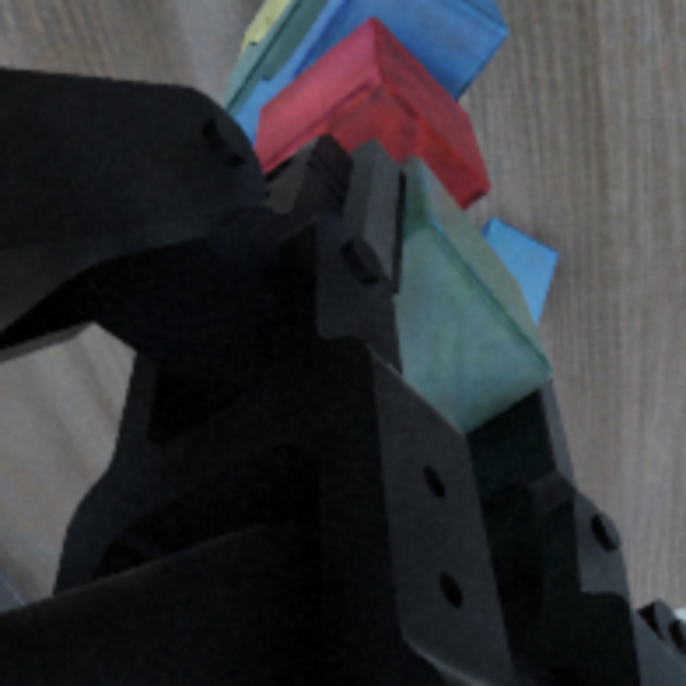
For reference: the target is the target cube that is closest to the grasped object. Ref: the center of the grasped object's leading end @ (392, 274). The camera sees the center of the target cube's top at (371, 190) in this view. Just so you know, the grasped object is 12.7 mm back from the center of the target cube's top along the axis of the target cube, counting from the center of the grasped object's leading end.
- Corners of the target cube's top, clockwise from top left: (246, 186), (381, 75), (493, 192), (363, 289)
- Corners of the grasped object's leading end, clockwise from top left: (257, 259), (416, 147), (523, 286), (371, 387)
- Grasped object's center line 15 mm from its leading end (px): (397, 318)
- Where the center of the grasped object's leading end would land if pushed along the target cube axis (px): (387, 230)
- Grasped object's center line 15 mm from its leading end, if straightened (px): (399, 335)
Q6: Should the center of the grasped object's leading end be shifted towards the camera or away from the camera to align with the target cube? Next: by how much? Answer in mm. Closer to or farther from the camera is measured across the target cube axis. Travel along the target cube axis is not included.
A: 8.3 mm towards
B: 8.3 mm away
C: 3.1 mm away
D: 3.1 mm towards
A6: A
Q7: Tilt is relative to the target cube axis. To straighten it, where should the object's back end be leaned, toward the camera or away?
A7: It should be leaned away from the camera.
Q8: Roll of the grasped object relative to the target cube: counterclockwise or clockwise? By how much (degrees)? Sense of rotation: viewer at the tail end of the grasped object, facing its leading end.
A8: 5 degrees clockwise
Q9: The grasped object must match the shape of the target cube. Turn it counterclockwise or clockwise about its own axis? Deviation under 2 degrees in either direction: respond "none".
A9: Counterclockwise
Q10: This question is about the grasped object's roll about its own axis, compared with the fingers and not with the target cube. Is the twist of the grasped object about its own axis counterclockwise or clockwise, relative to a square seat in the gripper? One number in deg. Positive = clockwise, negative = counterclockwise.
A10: 1
